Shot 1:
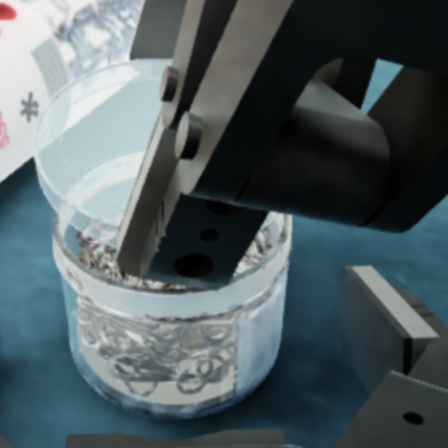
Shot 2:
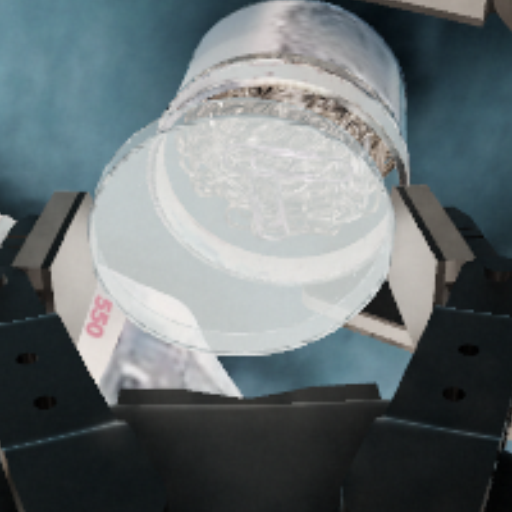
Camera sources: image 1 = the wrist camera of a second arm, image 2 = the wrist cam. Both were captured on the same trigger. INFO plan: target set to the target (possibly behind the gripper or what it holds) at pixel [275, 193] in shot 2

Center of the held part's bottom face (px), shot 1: (166, 152)
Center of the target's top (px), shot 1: (171, 206)
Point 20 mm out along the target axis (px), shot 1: (168, 134)
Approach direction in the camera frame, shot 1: [0.03, 0.88, 0.47]
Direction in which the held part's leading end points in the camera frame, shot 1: [-0.04, 0.78, 0.63]
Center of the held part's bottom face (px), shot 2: (241, 229)
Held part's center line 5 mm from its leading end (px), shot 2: (241, 244)
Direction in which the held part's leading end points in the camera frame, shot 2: [-0.02, -0.44, 0.90]
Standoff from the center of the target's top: 11.8 mm
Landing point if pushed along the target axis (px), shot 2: (250, 193)
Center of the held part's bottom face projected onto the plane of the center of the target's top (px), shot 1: (167, 192)
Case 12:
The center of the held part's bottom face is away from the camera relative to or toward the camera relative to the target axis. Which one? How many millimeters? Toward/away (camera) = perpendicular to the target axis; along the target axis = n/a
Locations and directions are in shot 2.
1.7 mm away
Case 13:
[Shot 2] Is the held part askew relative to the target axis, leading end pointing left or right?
Left
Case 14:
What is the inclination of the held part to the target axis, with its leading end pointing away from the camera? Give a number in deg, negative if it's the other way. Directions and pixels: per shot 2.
6
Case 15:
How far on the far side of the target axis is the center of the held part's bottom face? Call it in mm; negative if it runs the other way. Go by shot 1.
5.5
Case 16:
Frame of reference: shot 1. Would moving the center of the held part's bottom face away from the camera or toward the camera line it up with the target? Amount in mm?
5.5 mm toward
